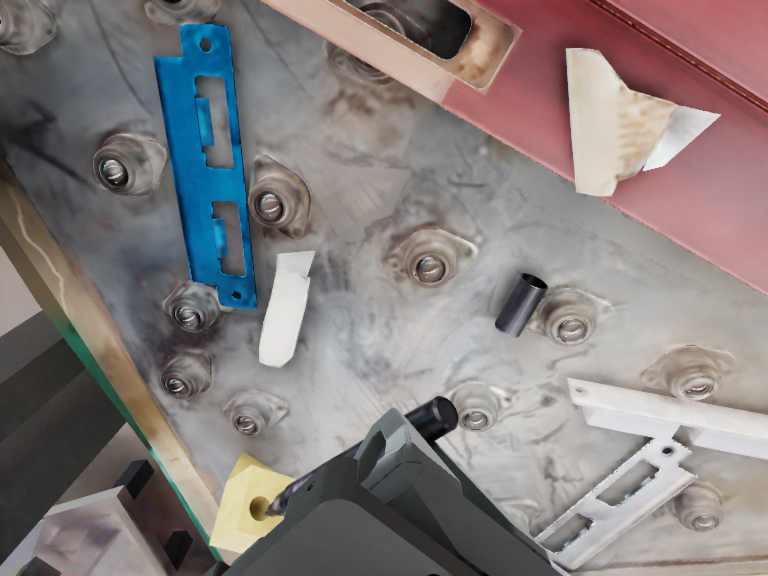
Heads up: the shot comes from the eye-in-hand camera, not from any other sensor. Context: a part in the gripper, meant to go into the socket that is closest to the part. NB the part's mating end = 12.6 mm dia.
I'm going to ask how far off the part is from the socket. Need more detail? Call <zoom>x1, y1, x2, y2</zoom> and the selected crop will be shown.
<zoom>200, 470, 300, 570</zoom>
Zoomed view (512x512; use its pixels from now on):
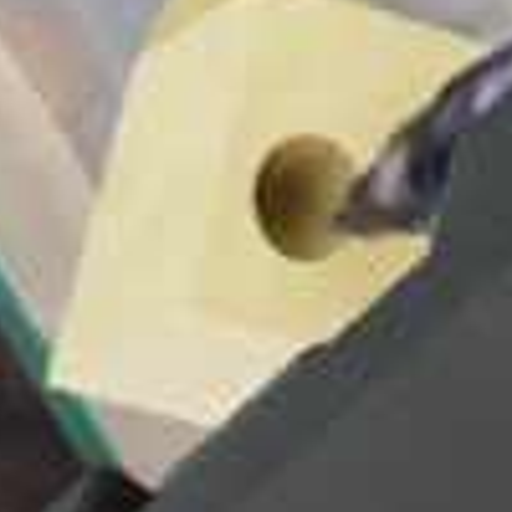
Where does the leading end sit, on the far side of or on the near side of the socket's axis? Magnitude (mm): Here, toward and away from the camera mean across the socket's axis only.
5.9 mm to the near side
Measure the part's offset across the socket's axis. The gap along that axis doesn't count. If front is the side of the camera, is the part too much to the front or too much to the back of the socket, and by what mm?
Too much to the front, 5.9 mm.
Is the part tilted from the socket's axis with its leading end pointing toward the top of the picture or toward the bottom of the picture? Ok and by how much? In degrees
1° down
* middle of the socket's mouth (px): [308, 197]
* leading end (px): [338, 226]
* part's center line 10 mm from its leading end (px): [386, 199]
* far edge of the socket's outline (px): [357, 170]
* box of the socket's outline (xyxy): [252, 134, 362, 262]
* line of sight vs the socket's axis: 29°
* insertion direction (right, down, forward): [-0.61, 0.53, 0.59]
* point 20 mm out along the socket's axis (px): [393, 150]
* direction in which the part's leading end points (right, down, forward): [-0.64, 0.54, 0.54]
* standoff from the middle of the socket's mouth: 14.2 mm
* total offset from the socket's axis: 7.3 mm
